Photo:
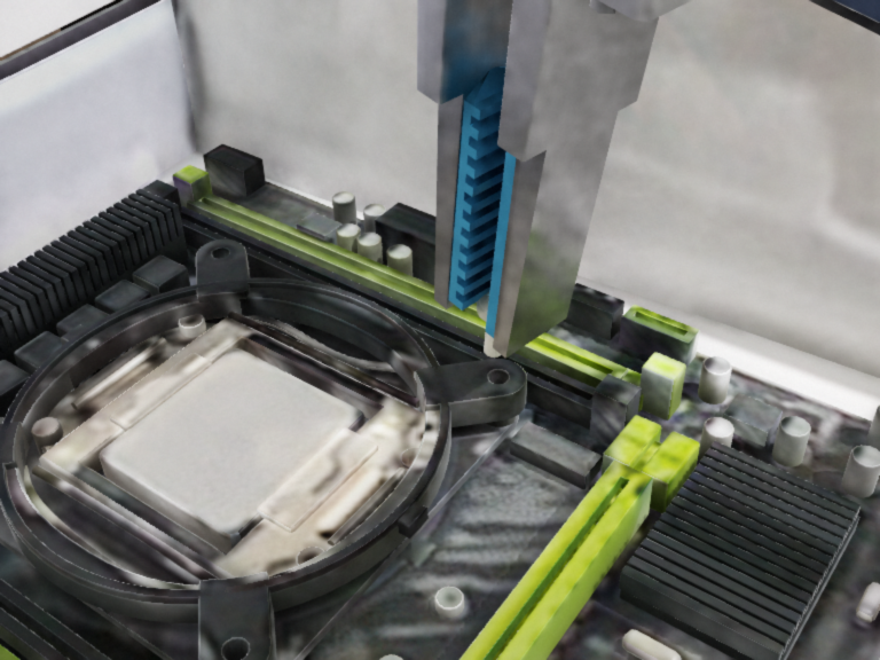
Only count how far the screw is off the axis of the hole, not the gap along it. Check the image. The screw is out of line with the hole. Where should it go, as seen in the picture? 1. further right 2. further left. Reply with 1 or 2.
1
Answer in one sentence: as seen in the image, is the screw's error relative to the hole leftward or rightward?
Its error is leftward.
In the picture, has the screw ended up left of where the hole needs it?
Yes
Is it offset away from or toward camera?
Away
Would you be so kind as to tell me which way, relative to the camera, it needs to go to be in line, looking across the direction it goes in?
Toward the camera
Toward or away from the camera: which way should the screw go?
Toward the camera
